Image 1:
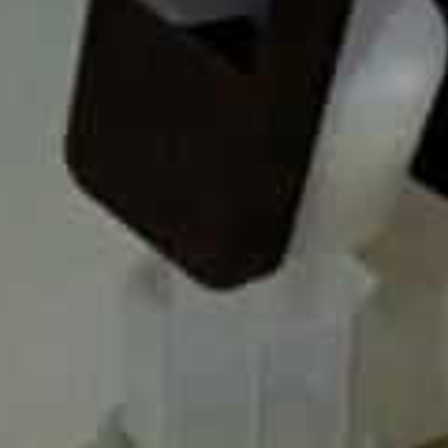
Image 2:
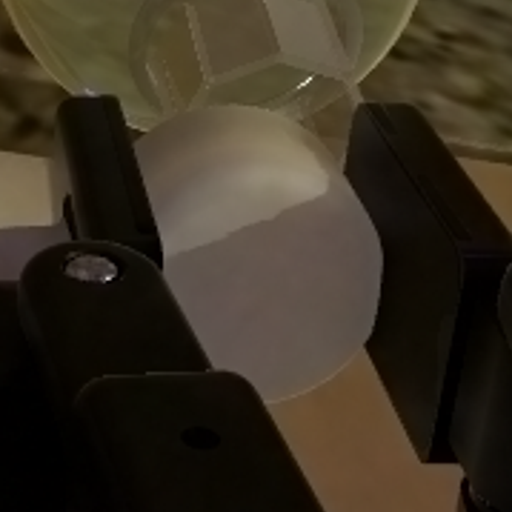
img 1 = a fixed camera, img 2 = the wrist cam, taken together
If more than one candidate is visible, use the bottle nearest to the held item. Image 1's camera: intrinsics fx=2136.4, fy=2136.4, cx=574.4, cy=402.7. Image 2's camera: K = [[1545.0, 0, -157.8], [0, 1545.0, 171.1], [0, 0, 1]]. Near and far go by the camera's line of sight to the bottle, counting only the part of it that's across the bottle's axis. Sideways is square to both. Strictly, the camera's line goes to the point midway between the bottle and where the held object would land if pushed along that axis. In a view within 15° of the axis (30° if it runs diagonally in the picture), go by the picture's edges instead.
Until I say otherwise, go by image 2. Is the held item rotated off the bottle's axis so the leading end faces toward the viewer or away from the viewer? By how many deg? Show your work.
If it were straight, the held item would be seen about 43° from end-on
It's seen about 24° from end-on
Its rear end leans 43 - 24 = 19° toward the viewer, so its leading end points away from the viewer
Answer: 19° away

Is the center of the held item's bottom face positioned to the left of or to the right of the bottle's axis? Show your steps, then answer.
Leading end at x=221, y=221, bottle at x=271, y=134
Gap along the axis ≈ 7.7 mm
Pushed straight on, it lands at x=210, y=177
Its miss has a component of 69.7 px to the left
Scale that way ≈ 8.98 px/mm
Offset = 69.7 / 8.98 = 7.8 mm
Answer: left

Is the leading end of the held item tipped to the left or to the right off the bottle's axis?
left

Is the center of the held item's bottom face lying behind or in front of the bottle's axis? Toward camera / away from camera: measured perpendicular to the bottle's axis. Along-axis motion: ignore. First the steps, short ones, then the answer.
Image 2: leading end at x=221, y=221, bottle at x=271, y=134
Image 1: leading end at x=247, y=159, bottle at x=251, y=279
Let g be the gap along the axis, d the offset away from image 2's camera, and s the offset to the right in image 2
s ≈ -7.8 mm
In image 2 it looks 7.9 mm out along the axis: 0.64 g + 0.77 d + 0.03 s = 7.9
In image 1 it looks -0.4 mm across the axis (right is positive): -0.91 d - 0.42 s = -0.4
Solving: g = 7.8 mm, d = 4.0 mm
Answer: behind
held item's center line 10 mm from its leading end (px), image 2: x=237, y=257
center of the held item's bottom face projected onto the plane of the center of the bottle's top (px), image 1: x=246, y=236

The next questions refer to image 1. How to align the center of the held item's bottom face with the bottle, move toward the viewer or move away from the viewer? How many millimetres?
8.8 mm toward

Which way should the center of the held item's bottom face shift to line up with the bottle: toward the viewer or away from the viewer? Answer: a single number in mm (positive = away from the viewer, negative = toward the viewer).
-8.8
